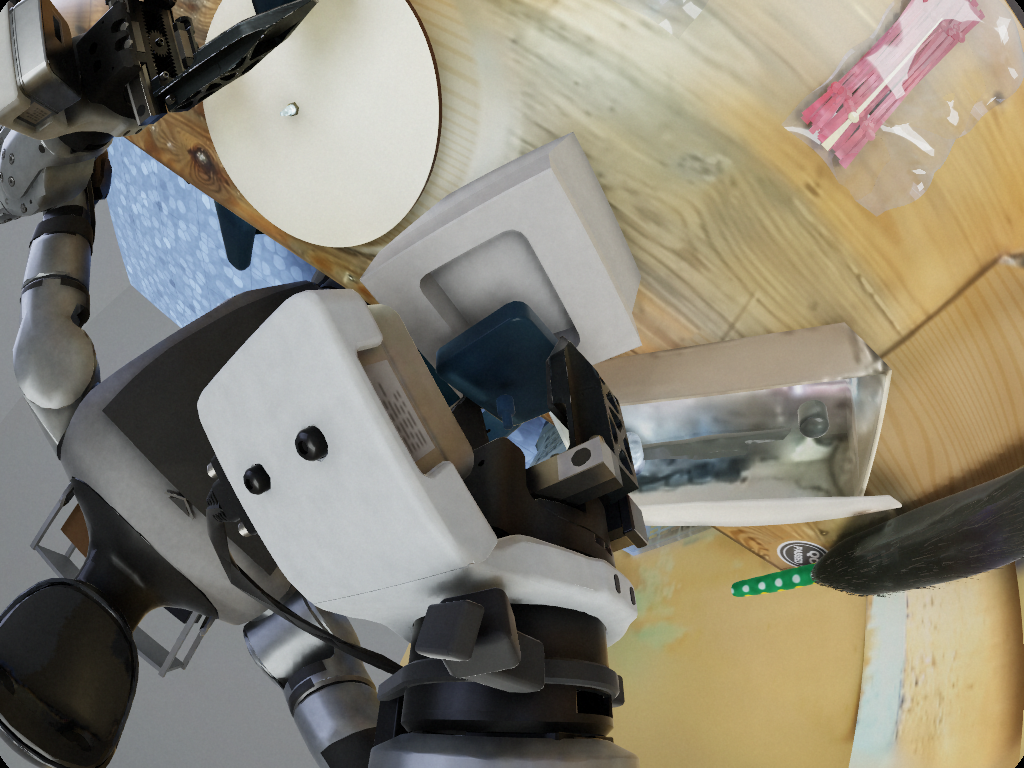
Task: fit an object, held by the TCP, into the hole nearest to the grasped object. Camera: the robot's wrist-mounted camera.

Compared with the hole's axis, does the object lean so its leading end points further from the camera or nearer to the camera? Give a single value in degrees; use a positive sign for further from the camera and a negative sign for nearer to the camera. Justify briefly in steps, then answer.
If it were straight, the object would be seen about 39° from end-on
It's seen about 46° from end-on
Its back end leans 46 - 39 = 7° further from the camera, so its leading end points nearer to the camera
=> -7

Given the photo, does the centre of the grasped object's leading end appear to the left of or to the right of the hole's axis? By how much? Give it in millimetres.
right, 7.0 mm

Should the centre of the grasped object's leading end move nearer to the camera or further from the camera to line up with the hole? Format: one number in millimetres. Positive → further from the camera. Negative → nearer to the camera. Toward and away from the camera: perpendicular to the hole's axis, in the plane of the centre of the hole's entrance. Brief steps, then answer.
Leading end at (515, 363), hole at (504, 312)
Gap along the axis ≈ 11.5 mm
Pushed straight in, it lands at (516, 348)
Its miss has a component of 34.9 px further from the camera
Scale that way ≈ 1.83 px/mm
Offset = 34.9 / 1.83 = 19.1 mm
=> -19.1

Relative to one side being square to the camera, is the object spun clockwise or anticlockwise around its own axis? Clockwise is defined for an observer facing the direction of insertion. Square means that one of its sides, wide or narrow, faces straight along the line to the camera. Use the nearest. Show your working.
Across its leading end, its midline runs from (475, 387) to (559, 338)
Square to the camera, that would run from (464, 372) to (567, 355)
So it's rolled about 29° anticlockwise
=> anticlockwise

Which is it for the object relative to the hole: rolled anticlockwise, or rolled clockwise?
anticlockwise

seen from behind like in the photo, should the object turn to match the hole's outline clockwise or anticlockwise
clockwise

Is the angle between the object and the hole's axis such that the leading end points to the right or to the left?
left

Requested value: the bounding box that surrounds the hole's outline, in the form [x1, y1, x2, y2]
[420, 229, 580, 373]

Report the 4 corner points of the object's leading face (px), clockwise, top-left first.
(429, 353), (518, 294), (591, 373), (512, 415)

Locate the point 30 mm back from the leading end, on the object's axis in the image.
(524, 418)

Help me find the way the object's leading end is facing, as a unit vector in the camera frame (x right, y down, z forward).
[-0.11, -0.75, 0.66]

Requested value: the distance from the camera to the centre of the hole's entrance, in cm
19.1 cm

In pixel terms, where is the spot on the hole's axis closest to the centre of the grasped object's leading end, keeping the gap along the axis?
(502, 326)
